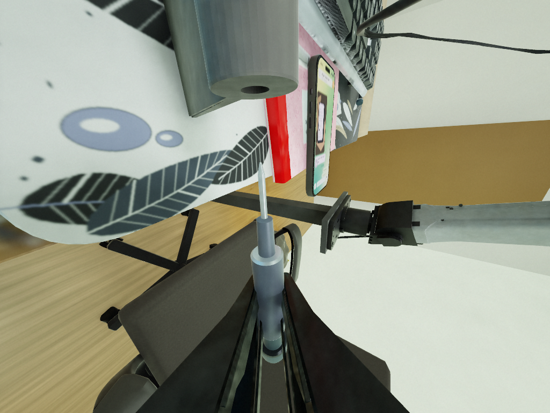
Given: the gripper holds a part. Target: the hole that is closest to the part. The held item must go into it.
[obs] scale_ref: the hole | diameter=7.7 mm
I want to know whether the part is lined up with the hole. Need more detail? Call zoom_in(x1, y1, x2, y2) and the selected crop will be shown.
zoom_in(150, 60, 350, 260)
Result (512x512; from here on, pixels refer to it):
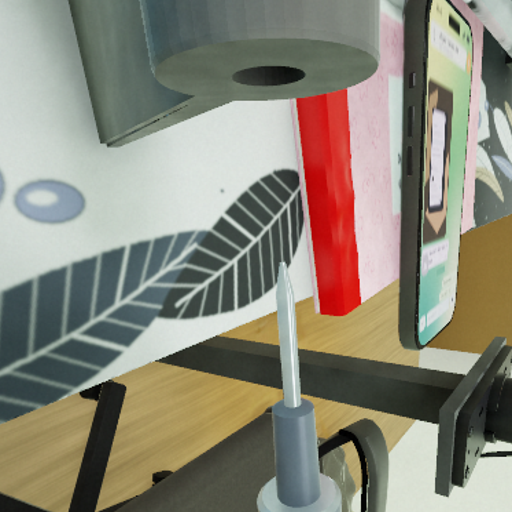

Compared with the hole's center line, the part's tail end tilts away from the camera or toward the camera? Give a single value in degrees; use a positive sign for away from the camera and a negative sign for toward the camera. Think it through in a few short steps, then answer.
If it were straight, the part would be seen about 97° from end-on
It's seen about 99° from end-on
Its tail end leans 99 - 97 = 2° away from the camera, so its leading end points toward the camera
So: +2

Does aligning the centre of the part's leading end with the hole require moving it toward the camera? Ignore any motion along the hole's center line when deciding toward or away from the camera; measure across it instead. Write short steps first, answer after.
Leading end at (282, 262), hole at (268, 76)
Gap along the axis ≈ 19.1 mm
Pushed straight in, it lands at (266, 81)
Its miss has a component of 4.2 px away from the camera
Scale that way ≈ 2.5 px/mm
Offset = 4.2 / 2.5 = 1.7 mm
So: yes

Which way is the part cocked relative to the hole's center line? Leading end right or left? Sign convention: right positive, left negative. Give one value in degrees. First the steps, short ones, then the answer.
Leading end at (282, 262)
30 mm back along its center line: (296, 461)
If it were straight, that would be at (300, 464)
The difference has a component of 3.2 px left
At about 6.52 px/mm, that's 3.2 / 6.52 = 0.5 mm
Its tail end leans asin(0.5 / 30) = 1° that way, so its leading end points right
So: +1
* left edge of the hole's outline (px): (231, 78)
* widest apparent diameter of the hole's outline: 74 px
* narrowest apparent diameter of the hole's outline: 20 px
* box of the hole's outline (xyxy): [231, 65, 305, 86]
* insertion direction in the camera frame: [-0.06, -0.92, -0.38]
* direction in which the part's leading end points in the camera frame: [-0.04, -0.91, -0.41]
